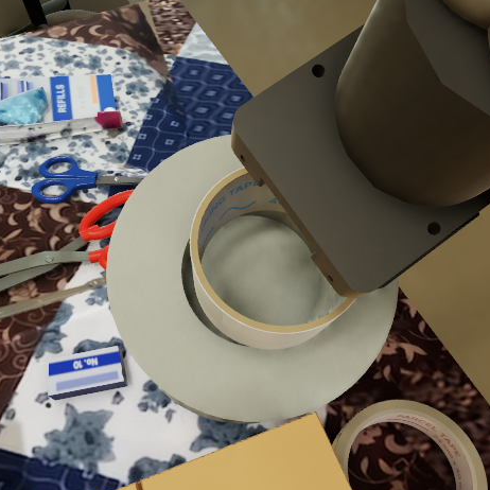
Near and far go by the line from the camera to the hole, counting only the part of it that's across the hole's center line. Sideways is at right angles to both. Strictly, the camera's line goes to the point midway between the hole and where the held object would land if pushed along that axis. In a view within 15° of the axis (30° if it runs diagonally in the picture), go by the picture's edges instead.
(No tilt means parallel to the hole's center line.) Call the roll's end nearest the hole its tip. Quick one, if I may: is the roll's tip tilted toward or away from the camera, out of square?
Toward
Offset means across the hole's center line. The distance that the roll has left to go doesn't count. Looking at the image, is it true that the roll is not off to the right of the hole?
No
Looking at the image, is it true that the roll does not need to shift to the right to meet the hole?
Yes
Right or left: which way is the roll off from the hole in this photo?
It's off to the right.
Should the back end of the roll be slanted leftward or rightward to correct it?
It should be slanted rightward.
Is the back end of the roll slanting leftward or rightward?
It slants leftward.
